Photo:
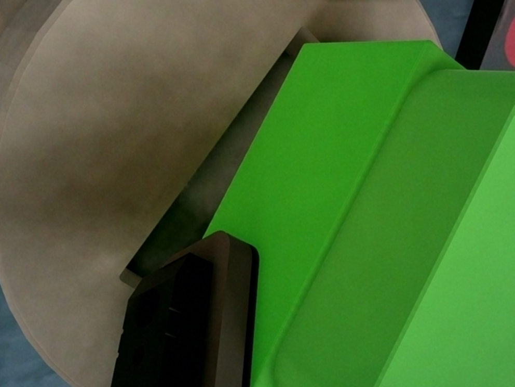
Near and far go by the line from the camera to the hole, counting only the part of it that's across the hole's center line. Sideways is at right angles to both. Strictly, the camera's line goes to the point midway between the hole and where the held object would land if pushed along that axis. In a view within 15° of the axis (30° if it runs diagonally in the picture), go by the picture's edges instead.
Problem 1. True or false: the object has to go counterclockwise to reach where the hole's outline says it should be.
False.
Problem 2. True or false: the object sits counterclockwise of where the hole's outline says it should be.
True.
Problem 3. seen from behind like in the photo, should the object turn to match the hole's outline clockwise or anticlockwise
clockwise
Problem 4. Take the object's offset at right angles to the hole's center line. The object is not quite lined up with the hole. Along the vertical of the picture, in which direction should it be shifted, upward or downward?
Upward
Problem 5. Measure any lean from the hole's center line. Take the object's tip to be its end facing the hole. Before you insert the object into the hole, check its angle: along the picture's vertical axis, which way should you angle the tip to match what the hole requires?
Up
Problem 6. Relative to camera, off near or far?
Far
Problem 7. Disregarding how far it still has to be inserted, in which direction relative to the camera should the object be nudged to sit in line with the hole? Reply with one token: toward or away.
toward
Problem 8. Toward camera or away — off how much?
0.6 mm away from the camera.
